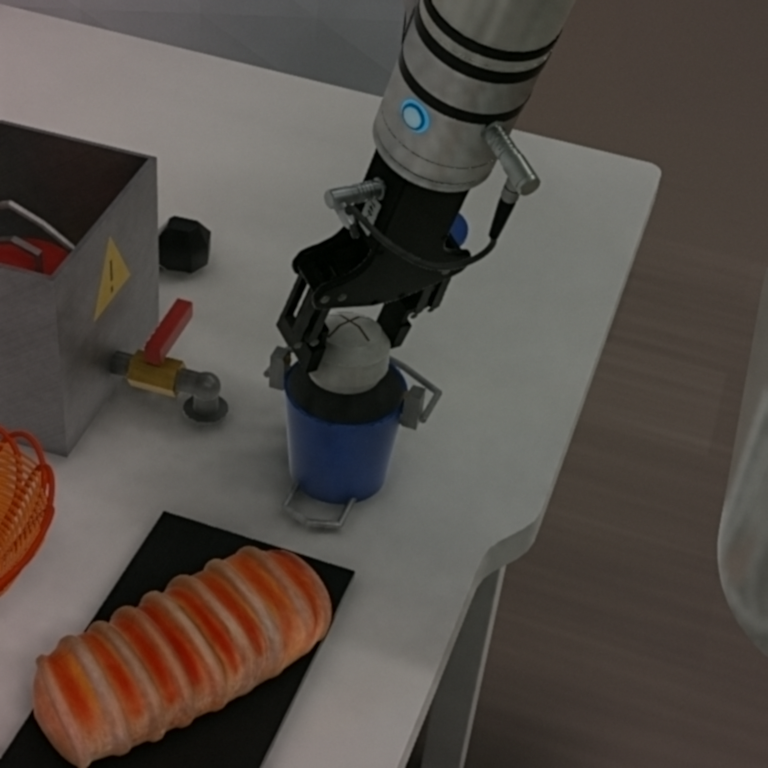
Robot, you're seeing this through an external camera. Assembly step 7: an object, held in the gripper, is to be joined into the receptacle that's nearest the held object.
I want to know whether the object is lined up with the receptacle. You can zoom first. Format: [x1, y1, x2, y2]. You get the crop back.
[280, 270, 490, 480]
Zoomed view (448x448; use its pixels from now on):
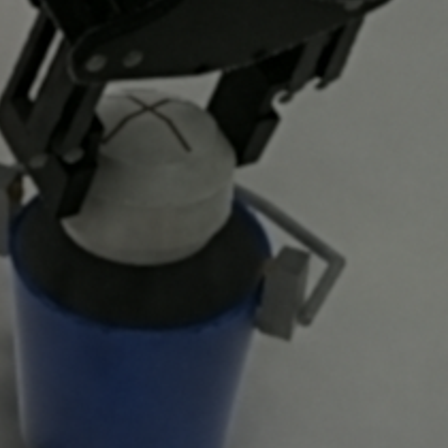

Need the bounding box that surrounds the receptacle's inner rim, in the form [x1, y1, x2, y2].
[16, 170, 265, 331]

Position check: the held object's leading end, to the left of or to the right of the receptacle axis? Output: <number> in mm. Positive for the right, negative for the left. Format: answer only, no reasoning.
-1.6

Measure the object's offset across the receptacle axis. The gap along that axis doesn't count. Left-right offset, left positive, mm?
1.6 mm

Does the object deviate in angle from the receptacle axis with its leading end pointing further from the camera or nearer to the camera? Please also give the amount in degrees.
Nearer, 5 degrees

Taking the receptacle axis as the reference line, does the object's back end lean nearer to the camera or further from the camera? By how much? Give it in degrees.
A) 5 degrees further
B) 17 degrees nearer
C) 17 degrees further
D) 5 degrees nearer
A

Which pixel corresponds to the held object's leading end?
[137, 223]

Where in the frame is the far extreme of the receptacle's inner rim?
[148, 169]

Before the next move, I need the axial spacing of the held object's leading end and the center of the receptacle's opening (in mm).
5.8 mm

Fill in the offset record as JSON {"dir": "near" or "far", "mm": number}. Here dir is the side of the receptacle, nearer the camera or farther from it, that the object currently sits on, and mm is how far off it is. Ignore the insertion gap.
{"dir": "far", "mm": 2.2}

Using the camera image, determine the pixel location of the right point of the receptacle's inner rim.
[266, 259]

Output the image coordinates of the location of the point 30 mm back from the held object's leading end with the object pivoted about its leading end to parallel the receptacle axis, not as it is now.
[145, 129]

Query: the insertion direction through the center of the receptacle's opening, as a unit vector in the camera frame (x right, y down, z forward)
[-0.09, 0.76, 0.64]

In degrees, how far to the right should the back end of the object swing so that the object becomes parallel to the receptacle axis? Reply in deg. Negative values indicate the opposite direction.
0

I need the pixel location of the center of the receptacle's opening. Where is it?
[141, 247]

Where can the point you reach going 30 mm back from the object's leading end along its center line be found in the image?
[147, 122]
